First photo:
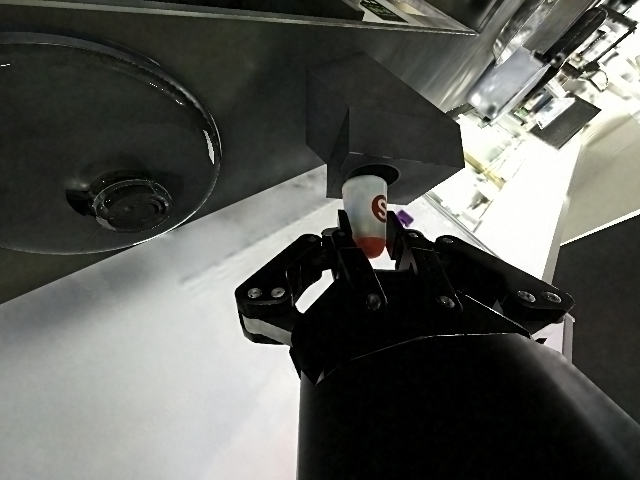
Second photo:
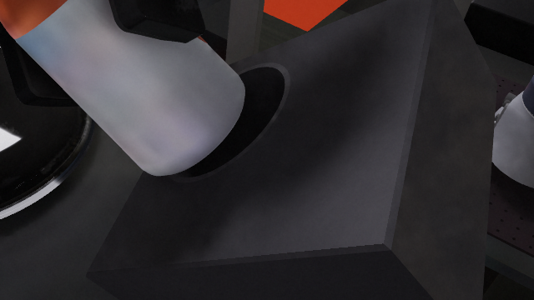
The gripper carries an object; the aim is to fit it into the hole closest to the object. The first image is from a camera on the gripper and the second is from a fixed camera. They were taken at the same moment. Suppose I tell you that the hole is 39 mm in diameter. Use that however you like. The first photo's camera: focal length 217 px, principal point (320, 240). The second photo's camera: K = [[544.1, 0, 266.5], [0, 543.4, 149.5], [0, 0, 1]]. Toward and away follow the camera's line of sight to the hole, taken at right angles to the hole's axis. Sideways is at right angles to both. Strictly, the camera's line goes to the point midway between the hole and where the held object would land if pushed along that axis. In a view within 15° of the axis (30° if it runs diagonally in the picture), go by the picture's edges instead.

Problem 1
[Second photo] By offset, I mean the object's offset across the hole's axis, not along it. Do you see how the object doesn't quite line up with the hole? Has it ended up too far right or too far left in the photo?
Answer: It's ended up too far left.
